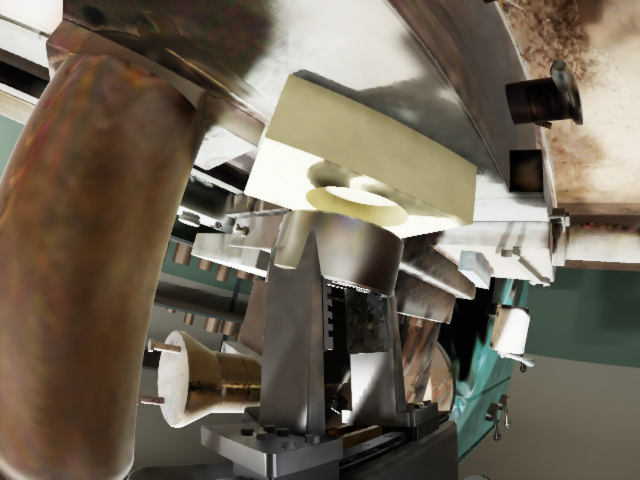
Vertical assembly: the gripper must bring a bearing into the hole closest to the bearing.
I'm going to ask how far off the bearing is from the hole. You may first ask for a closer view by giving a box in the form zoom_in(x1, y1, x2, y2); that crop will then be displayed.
zoom_in(160, 0, 460, 300)
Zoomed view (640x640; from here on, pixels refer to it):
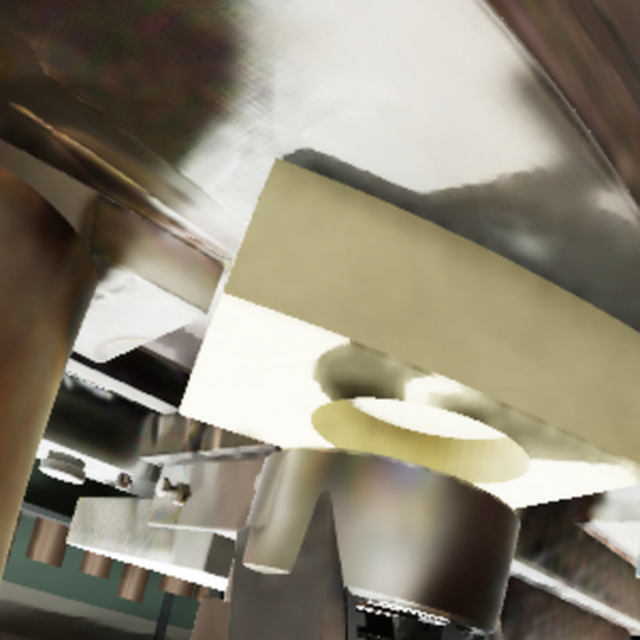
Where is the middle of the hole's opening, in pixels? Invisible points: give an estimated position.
[419, 446]
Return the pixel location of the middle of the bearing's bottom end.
[392, 492]
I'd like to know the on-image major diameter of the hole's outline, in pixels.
225 px
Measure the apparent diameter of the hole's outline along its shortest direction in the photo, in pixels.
71 px
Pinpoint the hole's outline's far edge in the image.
[411, 475]
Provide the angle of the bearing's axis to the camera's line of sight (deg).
77°
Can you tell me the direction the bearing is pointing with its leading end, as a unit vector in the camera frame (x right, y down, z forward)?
[0.25, -0.95, 0.18]
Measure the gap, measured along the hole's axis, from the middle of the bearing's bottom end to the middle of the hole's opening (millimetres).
19.4 mm
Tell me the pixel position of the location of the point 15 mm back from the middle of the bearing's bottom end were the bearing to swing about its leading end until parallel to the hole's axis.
[374, 568]
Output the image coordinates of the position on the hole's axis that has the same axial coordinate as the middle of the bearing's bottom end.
[401, 523]
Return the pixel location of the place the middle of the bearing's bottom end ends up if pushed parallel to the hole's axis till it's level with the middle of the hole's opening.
[413, 400]
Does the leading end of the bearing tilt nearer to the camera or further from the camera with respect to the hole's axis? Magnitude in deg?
Nearer, 1°
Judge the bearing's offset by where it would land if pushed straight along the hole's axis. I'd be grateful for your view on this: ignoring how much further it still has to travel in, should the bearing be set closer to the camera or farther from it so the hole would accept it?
farther
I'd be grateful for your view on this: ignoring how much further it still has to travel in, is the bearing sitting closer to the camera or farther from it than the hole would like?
closer
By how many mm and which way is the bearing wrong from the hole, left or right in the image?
3.3 mm left
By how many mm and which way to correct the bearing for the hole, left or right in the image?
3.3 mm right
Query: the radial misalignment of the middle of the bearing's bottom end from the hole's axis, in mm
28.3 mm
